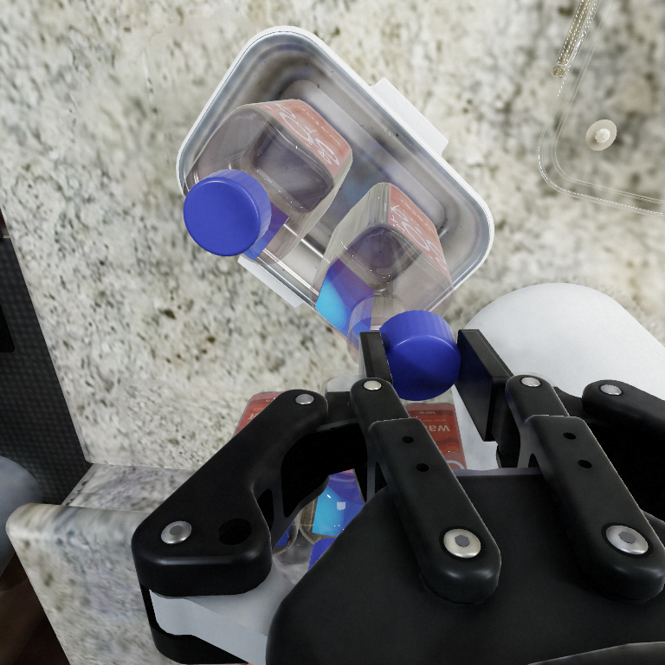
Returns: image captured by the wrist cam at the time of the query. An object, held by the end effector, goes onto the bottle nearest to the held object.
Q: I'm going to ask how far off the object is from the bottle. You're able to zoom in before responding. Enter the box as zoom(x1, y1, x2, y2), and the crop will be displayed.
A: zoom(300, 230, 530, 460)
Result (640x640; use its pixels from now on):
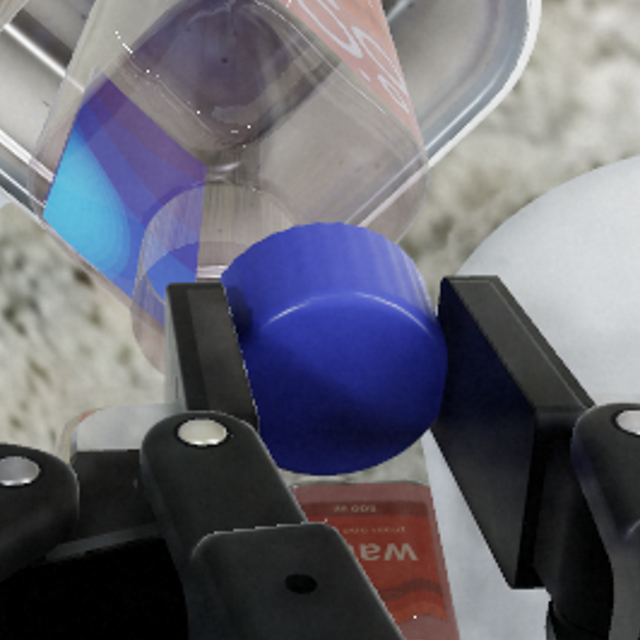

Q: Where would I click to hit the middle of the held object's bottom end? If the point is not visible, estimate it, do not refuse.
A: x=315, y=319

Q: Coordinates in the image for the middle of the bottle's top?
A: x=215, y=318

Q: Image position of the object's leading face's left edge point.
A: x=204, y=327

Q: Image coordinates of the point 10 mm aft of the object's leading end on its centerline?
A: x=327, y=361

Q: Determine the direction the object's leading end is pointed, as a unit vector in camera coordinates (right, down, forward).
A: [-0.01, -0.54, 0.84]

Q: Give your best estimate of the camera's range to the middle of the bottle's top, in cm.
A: 19.7 cm

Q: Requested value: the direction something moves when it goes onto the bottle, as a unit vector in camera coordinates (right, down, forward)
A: [0.11, -0.46, 0.88]

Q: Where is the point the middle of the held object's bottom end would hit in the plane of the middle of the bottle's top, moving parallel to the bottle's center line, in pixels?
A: x=313, y=285

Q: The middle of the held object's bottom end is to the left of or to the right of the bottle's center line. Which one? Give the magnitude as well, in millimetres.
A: 14.3 mm right

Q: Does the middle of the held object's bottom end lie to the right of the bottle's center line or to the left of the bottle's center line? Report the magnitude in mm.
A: 14.3 mm right

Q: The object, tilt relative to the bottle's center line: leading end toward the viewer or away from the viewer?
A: Toward

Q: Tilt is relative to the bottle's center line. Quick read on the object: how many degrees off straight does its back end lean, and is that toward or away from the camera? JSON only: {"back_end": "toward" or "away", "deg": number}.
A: {"back_end": "away", "deg": 6}

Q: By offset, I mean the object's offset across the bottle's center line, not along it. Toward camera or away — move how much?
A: 5.4 mm away from the camera.

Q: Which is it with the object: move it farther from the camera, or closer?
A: Move it farther from the camera, 5.4 mm.
